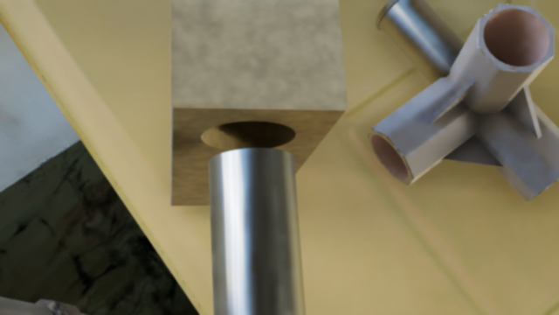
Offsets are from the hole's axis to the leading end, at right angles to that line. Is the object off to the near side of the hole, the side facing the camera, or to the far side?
near
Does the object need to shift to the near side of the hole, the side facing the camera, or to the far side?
far
